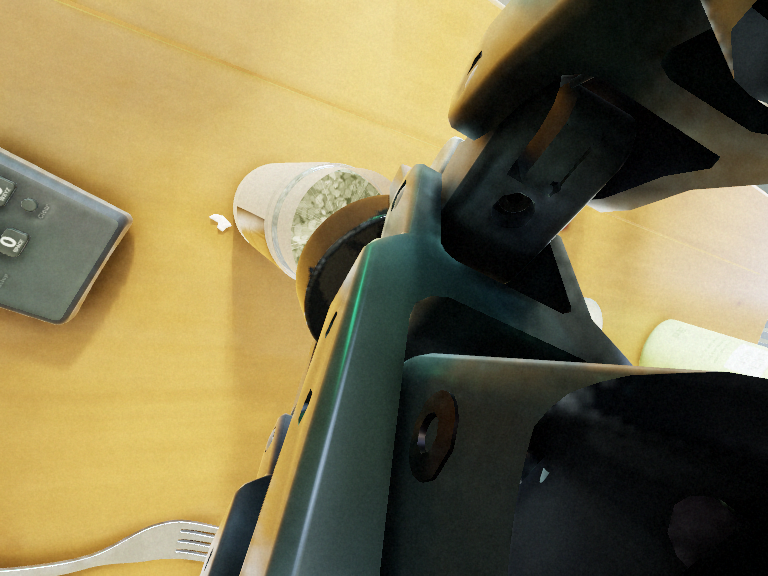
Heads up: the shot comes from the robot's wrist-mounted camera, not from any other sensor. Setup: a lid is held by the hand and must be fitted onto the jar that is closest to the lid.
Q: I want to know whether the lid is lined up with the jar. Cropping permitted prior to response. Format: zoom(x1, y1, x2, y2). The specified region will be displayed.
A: zoom(200, 120, 540, 460)
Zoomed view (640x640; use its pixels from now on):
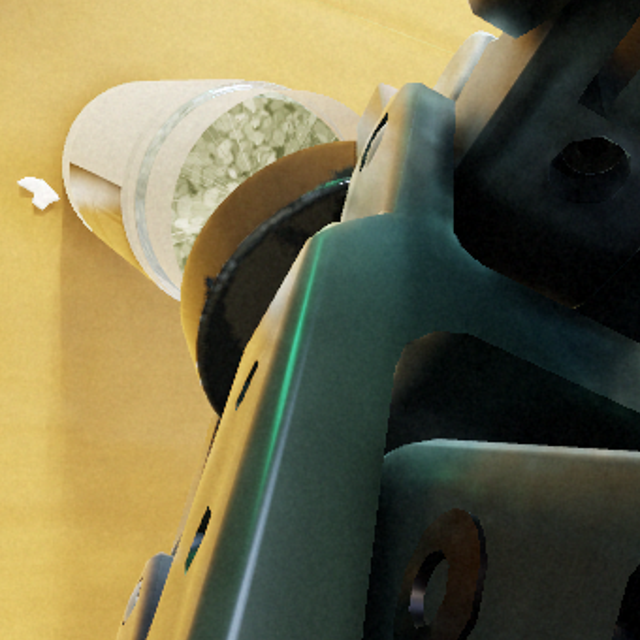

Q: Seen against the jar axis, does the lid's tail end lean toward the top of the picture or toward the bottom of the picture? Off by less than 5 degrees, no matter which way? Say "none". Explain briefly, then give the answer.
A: Leading end at (335, 289)
10 mm back along its center line: (359, 325)
If it were straight, that would be at (370, 305)
The difference has a component of 22.5 px toward the bottom of the picture
At about 7.38 px/mm, that's 22.5 / 7.38 = 3.0 mm
Its tail end leans asin(3.0 / 10) = 17° that way, so its leading end points toward the top of the picture
=> down

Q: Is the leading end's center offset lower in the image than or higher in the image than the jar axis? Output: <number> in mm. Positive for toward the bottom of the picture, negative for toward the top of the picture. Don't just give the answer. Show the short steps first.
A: Leading end at (335, 289), jar at (264, 209)
Gap along the axis ≈ 25.6 mm
Pushed straight on, it lands at (266, 256)
Its miss has a component of 42.0 px toward the bottom of the picture
Scale that way ≈ 5.8 px/mm
Offset = 42.0 / 5.8 = 7.2 mm
=> +7.2

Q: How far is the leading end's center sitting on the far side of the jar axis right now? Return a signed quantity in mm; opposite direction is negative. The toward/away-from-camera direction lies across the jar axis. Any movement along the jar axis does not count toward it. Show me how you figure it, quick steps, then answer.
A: Leading end at (335, 289), jar at (264, 209)
Gap along the axis ≈ 25.6 mm
Pushed straight on, it lands at (266, 256)
Its miss has a component of 19.9 px to the far side
Scale that way ≈ 5.31 px/mm
Offset = 19.9 / 5.31 = 3.7 mm
=> +3.7
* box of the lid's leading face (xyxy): [180, 140, 473, 411]
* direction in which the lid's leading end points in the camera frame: [-0.34, -0.52, 0.78]
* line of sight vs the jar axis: 24 degrees
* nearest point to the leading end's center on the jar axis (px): (334, 234)
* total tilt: 18 degrees
